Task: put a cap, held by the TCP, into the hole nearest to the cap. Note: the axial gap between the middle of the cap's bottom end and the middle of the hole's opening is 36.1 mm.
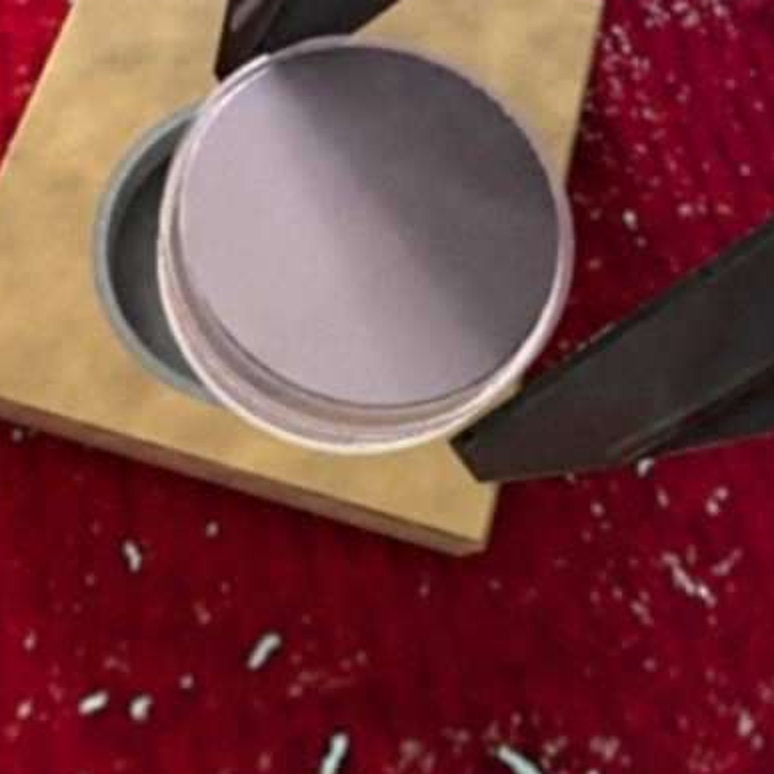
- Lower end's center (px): (350, 261)
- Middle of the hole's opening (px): (262, 240)
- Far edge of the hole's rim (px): (281, 102)
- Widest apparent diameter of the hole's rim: 308 px
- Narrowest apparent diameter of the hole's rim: 293 px
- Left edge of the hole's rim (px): (108, 222)
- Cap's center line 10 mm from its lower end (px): (368, 226)
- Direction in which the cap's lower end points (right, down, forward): [-0.19, 0.43, 0.88]
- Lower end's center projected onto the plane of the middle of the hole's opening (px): (328, 341)
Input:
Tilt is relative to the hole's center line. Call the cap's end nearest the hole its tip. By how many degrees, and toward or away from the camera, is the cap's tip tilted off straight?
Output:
3 degrees, toward the camera.
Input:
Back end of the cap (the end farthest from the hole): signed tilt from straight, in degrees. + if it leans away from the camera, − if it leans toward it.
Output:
3°
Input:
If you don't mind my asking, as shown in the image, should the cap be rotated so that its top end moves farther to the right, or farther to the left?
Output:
Its top end should move 5° farther to the left.
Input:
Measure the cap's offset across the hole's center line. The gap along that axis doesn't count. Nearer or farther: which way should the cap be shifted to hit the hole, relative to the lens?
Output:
Farther
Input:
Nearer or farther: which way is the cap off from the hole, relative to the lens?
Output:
Nearer
